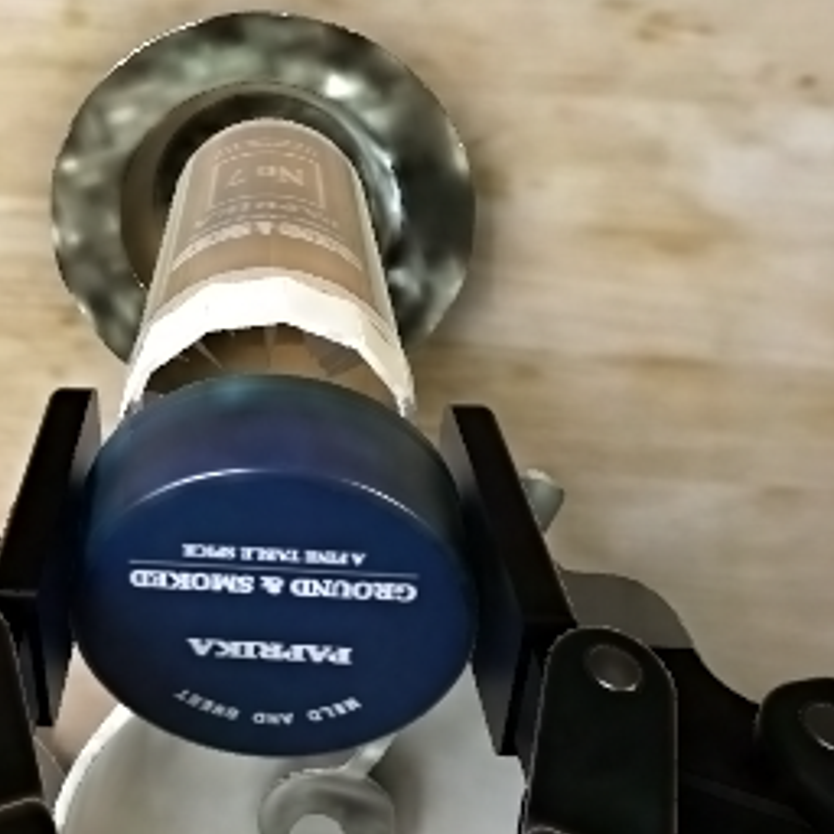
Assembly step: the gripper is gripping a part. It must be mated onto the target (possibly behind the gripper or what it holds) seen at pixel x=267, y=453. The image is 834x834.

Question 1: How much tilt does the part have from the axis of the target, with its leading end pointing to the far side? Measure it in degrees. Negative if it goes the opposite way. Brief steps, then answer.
Leading end at (269, 524)
10 mm back along its center line: (269, 586)
If it were straight, that would be at (269, 575)
The difference has a component of 11.6 px to the far side
At about 6.72 px/mm, that's 11.6 / 6.72 = 1.7 mm
Its back end leans asin(1.7 / 10) = 10° that way, so its leading end points to the near side
Final answer: -10
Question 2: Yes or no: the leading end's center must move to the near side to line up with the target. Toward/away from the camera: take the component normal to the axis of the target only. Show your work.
Leading end at (269, 524), target at (267, 453)
Gap along the axis ≈ 14.0 mm
Pushed straight on, it lands at (268, 463)
Its miss has a component of 10.6 px to the far side
Scale that way ≈ 5.93 px/mm
Offset = 10.6 / 5.93 = 1.8 mm
Final answer: Yes
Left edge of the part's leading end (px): (81, 520)
